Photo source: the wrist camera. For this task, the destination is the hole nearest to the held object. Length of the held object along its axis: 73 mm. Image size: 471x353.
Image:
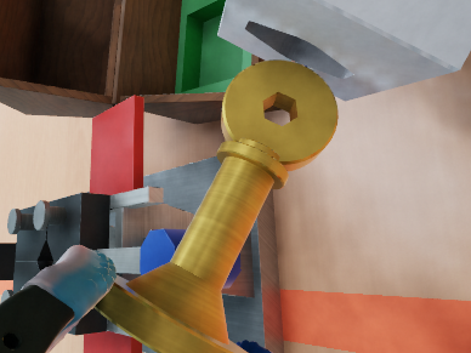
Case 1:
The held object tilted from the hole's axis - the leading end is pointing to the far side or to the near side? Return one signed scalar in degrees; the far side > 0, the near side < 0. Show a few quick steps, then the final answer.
If it were straight, the held object would be seen about 75° from end-on
It's seen about 58° from end-on
Its tail end leans 75 - 58 = 17° to the near side, so its leading end points to the far side
Final answer: 17

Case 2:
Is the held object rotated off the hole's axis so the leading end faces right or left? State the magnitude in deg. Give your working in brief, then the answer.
Leading end at x=299, y=71
50 mm back along its center line: x=211, y=243
If it were straight, that would be at x=210, y=240
The difference has a component of 1.5 px right
At about 4.11 px/mm, that's 1.5 / 4.11 = 0.4 mm
Its tail end leans asin(0.4 / 50) = 0° that way
Final answer: 0°

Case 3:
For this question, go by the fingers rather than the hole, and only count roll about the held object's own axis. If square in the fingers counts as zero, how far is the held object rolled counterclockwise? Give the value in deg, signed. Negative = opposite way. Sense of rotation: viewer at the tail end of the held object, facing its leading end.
30
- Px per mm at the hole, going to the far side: 1.2
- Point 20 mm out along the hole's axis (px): x=261, y=119
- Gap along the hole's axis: 4.4 mm
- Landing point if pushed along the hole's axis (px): x=307, y=56
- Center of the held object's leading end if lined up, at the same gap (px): x=289, y=66
